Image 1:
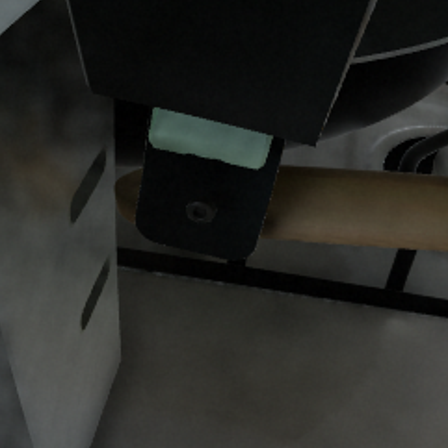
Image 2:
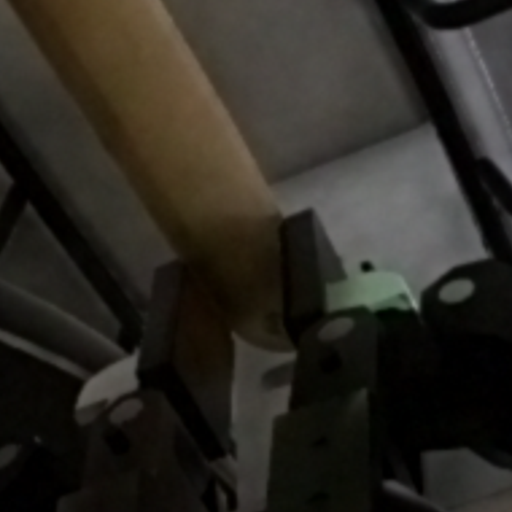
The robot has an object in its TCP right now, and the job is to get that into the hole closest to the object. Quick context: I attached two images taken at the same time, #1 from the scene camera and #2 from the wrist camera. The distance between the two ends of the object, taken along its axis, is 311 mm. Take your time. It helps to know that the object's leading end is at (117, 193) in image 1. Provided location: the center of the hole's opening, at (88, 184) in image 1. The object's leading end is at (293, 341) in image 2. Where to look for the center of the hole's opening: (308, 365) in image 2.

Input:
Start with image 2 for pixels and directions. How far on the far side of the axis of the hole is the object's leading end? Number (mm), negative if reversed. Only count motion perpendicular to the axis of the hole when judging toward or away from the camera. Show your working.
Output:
Image 2: leading end at (293, 341), hole at (308, 365)
Image 1: leading end at (117, 193), hole at (88, 184)
Let g be the gap along the axis, d the offset away from image 2's camera, and s the offset to the right in image 2
s ≈ -0.3 mm
In image 2 it looks 5.9 mm out along the axis: 0.79 g + 0.61 d = 5.9
In image 1 it looks 0.8 mm across the axis (down is positive): 0.6 d + 0.8 s = 0.8
Solving: g = 6.1 mm, d = 1.7 mm
Final answer: 1.7

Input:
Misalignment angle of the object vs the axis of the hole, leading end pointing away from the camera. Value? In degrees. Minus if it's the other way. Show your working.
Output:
If it were straight, the object would be seen about 54° from end-on
It's seen about 43° from end-on
Its back end leans 54 - 43 = 11° towards the camera, so its leading end points away from the camera
Final answer: 11
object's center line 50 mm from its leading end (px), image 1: (364, 204)
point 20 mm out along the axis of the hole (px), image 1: (182, 201)
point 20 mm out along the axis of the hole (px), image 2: (269, 293)
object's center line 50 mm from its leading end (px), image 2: (182, 165)
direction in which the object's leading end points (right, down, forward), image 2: [0.38, 0.57, 0.73]
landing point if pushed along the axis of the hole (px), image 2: (304, 362)
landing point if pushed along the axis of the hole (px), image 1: (90, 188)
